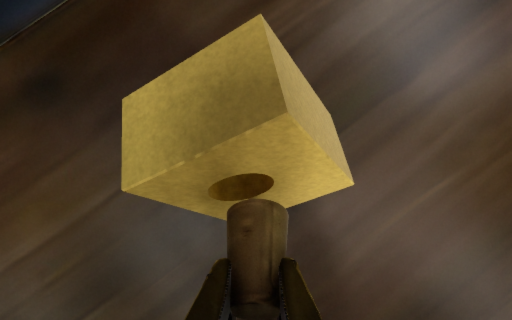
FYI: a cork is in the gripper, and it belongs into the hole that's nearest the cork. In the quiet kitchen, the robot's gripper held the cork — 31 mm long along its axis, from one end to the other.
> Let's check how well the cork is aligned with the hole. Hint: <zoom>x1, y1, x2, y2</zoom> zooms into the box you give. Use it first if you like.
<zoom>180, 100, 380, 300</zoom>
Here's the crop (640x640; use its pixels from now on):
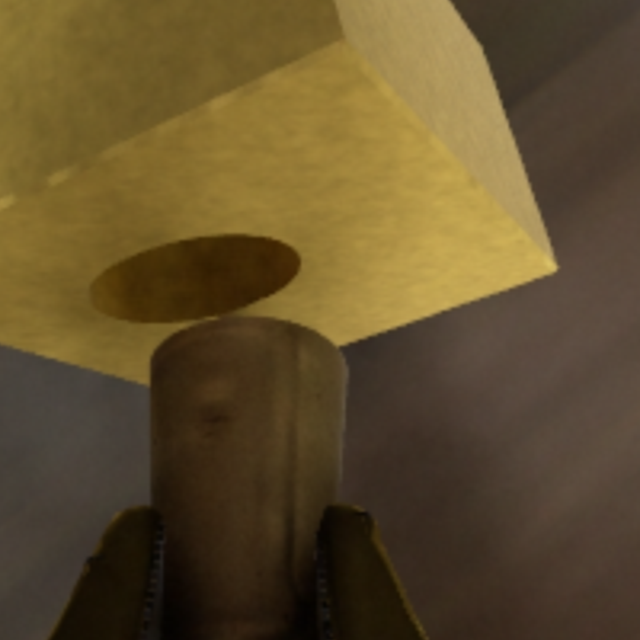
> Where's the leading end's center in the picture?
[248, 370]
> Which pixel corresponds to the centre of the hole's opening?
[195, 282]
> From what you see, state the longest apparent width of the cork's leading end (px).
197
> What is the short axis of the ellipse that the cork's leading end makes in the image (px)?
105
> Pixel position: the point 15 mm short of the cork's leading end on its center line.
[245, 504]
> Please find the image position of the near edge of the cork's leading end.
[245, 313]
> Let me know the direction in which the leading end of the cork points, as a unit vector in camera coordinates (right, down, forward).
[0.02, -0.75, 0.66]
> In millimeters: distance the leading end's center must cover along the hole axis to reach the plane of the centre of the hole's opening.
10.8 mm
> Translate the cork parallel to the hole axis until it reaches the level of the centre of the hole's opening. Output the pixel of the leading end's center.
[230, 277]
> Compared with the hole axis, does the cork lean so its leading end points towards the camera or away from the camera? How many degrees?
15 degrees away
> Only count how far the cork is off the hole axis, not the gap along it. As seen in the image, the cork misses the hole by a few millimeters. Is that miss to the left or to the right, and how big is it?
To the right, 3.9 mm
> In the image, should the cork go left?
Yes
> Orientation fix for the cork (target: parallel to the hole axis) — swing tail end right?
Yes
